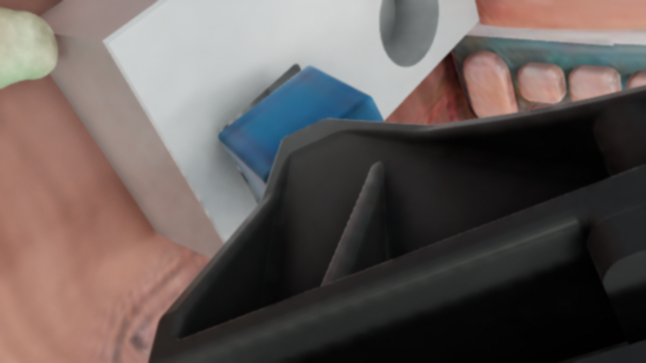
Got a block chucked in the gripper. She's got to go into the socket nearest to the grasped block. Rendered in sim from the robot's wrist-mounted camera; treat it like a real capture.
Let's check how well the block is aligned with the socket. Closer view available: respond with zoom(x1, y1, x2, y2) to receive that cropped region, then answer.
zoom(110, 0, 390, 280)
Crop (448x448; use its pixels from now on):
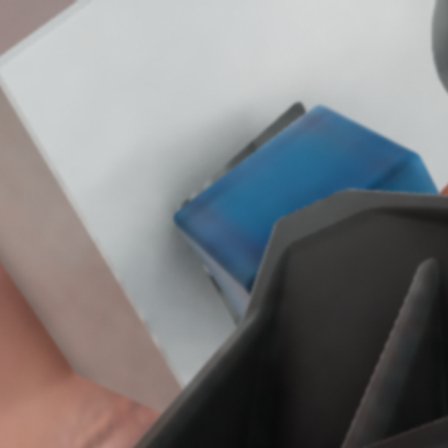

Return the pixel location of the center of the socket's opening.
(274, 226)

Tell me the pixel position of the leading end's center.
(289, 226)

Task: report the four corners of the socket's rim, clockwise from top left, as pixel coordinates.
(174, 210), (300, 98), (359, 239), (249, 352)

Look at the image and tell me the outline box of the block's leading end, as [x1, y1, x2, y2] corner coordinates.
[166, 98, 396, 345]

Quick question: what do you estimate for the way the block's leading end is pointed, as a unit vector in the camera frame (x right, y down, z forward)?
[-0.47, -0.37, 0.80]

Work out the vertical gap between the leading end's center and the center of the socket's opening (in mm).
5.9 mm

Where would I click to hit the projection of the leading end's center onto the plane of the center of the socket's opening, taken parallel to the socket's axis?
(264, 220)

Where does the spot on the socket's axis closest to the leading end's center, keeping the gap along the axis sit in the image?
(298, 232)

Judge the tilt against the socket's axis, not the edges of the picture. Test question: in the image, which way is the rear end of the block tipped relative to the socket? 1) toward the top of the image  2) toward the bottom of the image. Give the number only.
2

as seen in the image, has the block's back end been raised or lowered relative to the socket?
it's been lowered.

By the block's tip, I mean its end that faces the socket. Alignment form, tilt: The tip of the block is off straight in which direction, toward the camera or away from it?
The tip is off straight by 15° away from the camera.

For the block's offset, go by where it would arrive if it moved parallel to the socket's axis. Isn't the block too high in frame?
Yes

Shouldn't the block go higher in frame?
No

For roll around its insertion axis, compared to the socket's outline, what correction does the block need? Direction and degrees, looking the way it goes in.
Clockwise 6°

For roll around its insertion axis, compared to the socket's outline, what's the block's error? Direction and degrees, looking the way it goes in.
Counterclockwise 6°

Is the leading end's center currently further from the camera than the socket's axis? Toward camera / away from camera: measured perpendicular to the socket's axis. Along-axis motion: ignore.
no
